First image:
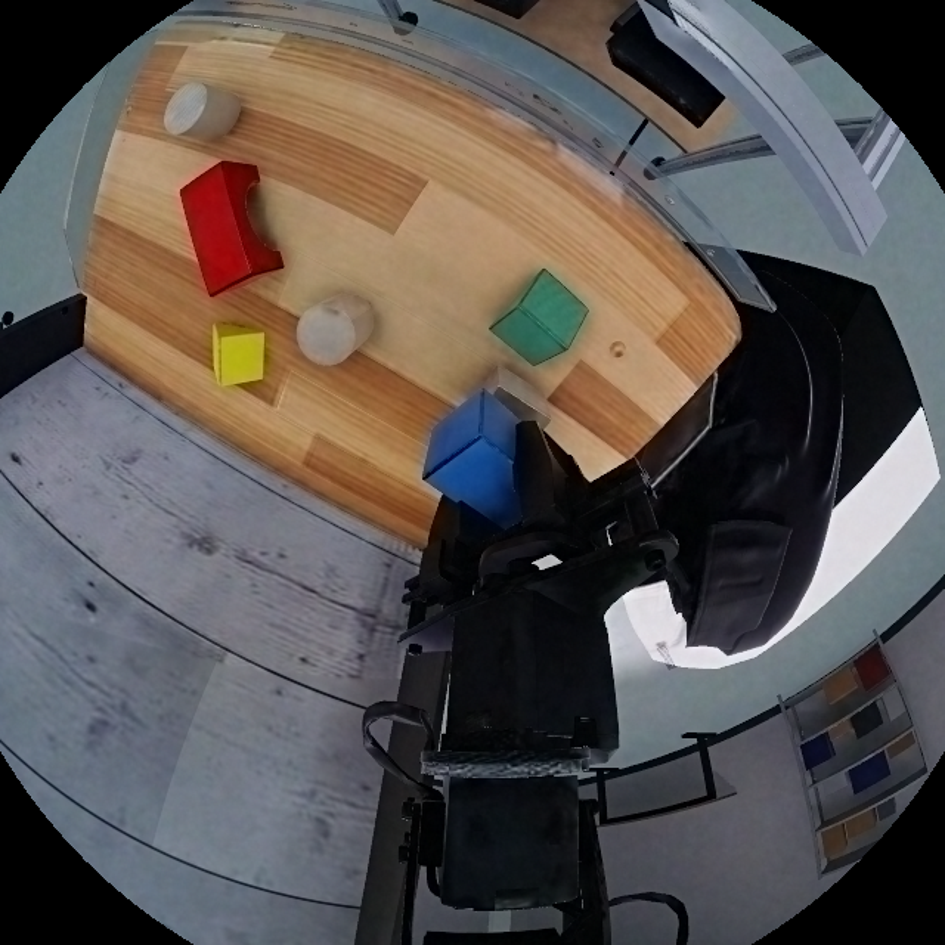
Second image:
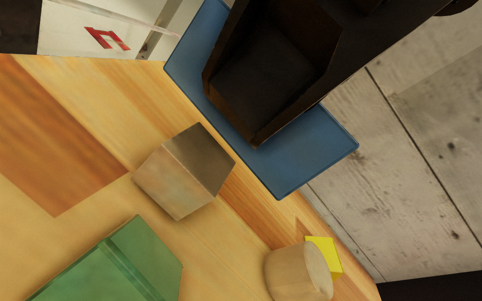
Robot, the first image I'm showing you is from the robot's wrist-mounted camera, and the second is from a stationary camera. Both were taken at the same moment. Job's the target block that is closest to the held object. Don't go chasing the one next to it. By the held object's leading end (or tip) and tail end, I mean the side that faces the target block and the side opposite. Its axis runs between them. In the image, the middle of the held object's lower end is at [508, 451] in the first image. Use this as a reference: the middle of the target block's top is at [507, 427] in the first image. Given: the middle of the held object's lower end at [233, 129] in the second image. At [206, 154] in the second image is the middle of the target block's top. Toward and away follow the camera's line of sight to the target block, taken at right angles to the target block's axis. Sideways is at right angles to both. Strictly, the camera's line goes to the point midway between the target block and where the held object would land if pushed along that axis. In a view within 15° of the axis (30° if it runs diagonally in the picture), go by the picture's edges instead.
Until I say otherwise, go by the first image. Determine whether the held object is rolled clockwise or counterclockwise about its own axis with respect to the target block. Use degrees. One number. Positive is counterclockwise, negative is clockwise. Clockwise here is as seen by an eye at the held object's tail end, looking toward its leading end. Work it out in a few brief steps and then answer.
Across its leading end, its midline runs from [483, 468] to [535, 433]
Matched to the target block, that would run from [489, 472] to [529, 429]
So it's rolled about 13° clockwise
Final answer: -13
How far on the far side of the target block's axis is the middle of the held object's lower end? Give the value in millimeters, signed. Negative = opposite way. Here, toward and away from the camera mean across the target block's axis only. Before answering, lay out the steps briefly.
The first image: leading end at [508, 451], target block at [507, 427]
The second image: leading end at [233, 129], target block at [206, 154]
Let g be the gap along the axis, d the offset away from the first image's camera, and s the offset to the right in the first image
s ≈ 0.1 mm
In the first image it looks 10.1 mm out along the axis: 0.48 g + 0.88 d = 10.1
In the second image it looks 14.8 mm out along the axis: 0.78 g + 0.46 d - 0.42 s = 14.8
Solving: g = 18.1 mm, d = 1.6 mm
Final answer: 1.6
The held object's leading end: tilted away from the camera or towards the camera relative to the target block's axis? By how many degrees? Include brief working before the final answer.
Leading end at [508, 451]
20 mm back along its center line: [509, 487]
If it were straight, that would be at [509, 480]
The difference has a component of 6.8 px away from the camera
At about 2.14 px/mm, that's 6.8 / 2.14 = 3.2 mm
Its tail end leans asin(3.2 / 20) = 9° that way, so its leading end points towards the camera
Final answer: 9° towards
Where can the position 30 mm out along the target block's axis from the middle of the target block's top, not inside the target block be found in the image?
[509, 464]
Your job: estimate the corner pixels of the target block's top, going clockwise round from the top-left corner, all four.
[498, 384], [553, 420], [514, 465], [461, 434]
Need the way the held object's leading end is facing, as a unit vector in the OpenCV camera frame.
[0.04, -0.70, 0.71]
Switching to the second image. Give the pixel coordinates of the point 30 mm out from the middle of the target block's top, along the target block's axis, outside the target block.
[256, 114]
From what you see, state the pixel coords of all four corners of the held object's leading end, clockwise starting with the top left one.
[160, 68], [204, 82], [286, 174], [277, 203]
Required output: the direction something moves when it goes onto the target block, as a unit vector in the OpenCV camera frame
[-0.71, 0.51, 0.48]
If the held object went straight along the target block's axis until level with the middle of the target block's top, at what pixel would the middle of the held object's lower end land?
[206, 151]
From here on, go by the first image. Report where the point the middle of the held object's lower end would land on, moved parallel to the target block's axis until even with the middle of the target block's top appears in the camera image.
[507, 430]
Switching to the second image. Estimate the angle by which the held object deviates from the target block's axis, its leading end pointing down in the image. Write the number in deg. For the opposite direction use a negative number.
6
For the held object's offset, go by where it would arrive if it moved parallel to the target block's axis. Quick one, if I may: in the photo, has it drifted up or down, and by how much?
Up, 1.1 mm
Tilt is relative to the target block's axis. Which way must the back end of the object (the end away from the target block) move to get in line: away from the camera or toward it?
Toward it
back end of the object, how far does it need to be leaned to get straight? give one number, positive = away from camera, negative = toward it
-7°
